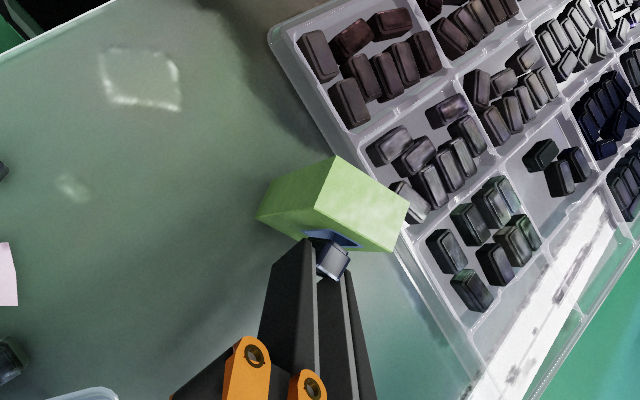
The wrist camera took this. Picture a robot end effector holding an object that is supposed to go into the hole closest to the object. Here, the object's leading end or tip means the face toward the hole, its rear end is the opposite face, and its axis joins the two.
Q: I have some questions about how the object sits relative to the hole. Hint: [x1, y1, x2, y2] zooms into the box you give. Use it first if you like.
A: [290, 200, 390, 300]
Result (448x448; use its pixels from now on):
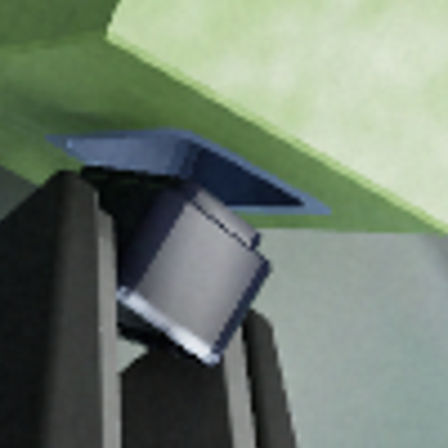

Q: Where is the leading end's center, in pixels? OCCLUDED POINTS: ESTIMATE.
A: (170, 198)

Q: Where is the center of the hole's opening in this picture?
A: (179, 173)

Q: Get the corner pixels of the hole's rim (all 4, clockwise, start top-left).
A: (58, 141), (185, 135), (315, 207), (175, 205)

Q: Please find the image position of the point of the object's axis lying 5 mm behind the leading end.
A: (144, 241)

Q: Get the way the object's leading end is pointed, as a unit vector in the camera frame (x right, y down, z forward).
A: [0.51, -0.81, 0.28]

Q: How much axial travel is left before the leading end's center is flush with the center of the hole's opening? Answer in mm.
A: 4.1 mm

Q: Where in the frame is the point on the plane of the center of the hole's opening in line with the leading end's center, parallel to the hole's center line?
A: (185, 161)

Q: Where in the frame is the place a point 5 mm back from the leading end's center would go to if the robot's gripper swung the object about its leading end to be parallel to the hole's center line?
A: (150, 244)

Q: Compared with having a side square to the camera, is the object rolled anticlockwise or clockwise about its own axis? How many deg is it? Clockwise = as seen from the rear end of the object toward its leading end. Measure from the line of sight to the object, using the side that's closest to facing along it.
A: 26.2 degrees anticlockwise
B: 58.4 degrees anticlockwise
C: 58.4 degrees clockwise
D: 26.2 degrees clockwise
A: D

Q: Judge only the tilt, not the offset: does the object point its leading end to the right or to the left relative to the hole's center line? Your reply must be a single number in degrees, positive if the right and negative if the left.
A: 8.5

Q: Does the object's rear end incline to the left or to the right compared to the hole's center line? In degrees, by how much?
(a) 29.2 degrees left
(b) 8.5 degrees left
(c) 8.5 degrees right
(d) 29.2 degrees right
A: b

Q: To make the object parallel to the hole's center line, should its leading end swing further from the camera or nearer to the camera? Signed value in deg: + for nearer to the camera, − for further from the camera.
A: 0.4

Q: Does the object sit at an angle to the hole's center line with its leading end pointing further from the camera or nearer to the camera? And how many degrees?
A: Further, 0.4 degrees

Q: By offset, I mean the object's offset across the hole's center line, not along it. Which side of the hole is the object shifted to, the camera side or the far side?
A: The camera side, 6.2 mm.

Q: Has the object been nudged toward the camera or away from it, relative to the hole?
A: Toward it
